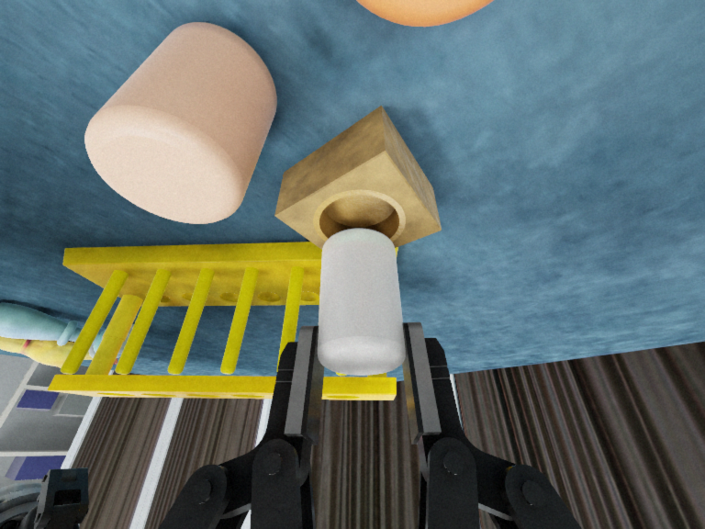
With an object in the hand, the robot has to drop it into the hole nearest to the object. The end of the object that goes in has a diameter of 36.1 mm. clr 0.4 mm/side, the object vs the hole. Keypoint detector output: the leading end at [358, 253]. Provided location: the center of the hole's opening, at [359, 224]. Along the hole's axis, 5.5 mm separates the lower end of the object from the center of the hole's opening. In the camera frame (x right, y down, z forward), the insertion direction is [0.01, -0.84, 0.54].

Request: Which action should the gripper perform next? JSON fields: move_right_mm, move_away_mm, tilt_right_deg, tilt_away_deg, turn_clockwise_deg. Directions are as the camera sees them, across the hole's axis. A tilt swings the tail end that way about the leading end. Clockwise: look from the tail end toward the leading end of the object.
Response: {"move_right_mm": 0.4, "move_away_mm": -15.0, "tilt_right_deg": 0, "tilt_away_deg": 4, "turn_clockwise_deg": 0}
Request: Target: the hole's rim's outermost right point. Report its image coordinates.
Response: [399, 224]
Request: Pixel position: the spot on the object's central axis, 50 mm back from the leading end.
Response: [359, 352]
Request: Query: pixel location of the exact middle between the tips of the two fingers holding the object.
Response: [361, 348]
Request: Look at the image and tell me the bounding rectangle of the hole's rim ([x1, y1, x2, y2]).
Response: [319, 195, 399, 248]
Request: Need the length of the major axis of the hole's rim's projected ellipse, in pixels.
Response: 80 px
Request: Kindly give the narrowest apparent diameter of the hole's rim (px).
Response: 53 px
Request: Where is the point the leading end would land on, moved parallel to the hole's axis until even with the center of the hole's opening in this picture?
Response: [358, 244]
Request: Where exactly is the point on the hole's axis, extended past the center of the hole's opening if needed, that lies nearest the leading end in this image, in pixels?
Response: [359, 234]
